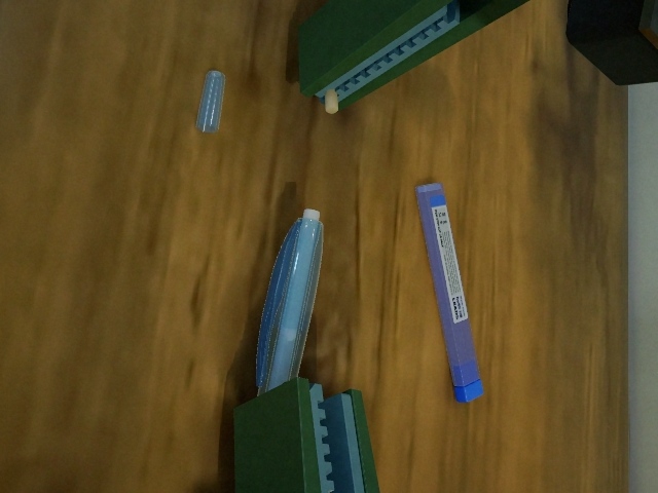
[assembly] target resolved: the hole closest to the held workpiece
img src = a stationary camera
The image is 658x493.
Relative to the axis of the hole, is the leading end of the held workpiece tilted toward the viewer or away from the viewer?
toward
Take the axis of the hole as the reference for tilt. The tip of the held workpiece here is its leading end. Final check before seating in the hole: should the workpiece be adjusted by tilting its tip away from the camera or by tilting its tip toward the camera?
It should be adjusted by tilting its tip 14.9° away from the camera.
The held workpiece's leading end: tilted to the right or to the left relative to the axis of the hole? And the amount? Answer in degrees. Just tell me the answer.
right, 11.7 degrees
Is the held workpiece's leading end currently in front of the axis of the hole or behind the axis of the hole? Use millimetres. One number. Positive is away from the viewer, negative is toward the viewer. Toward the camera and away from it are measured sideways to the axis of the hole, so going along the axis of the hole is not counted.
+1.2
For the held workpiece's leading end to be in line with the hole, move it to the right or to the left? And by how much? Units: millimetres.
left, 0.1 mm
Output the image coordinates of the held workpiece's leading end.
(331, 110)
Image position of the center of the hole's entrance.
(312, 211)
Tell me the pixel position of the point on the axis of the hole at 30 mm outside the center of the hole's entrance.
(332, 107)
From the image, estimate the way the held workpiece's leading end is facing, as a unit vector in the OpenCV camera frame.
[0.05, 0.90, -0.43]
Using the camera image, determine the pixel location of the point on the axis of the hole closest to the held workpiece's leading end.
(331, 108)
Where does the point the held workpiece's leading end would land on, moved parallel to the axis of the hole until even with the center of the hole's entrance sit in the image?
(312, 212)
